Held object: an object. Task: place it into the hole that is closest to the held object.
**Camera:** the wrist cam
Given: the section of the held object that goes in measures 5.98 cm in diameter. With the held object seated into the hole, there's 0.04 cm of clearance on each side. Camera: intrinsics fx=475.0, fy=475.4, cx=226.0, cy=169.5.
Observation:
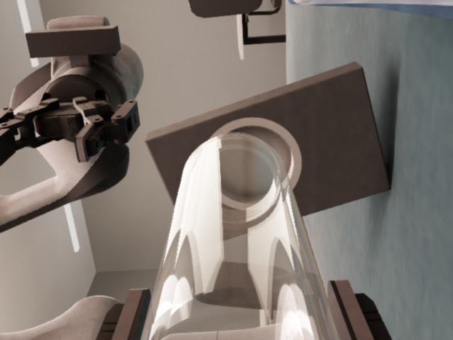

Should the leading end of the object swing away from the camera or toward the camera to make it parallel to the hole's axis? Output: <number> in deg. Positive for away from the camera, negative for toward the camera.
-3

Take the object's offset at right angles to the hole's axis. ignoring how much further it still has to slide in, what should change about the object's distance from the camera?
make it farther

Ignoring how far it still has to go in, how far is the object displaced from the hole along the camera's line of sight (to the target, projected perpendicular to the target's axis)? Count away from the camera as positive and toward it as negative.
-5.1 mm

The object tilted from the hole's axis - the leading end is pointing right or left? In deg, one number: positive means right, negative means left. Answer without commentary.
0
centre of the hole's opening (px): (251, 165)
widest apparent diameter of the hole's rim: 85 px
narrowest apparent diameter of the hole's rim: 77 px
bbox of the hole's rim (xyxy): [209, 125, 293, 203]
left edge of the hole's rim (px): (209, 170)
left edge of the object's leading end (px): (191, 177)
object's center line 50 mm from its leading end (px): (235, 204)
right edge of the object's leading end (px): (277, 169)
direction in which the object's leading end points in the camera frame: [0.01, -0.35, 0.94]
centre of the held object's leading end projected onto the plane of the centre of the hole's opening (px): (233, 161)
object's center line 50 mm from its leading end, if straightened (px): (236, 209)
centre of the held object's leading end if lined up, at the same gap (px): (252, 178)
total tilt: 4°
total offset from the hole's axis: 0.0130 m
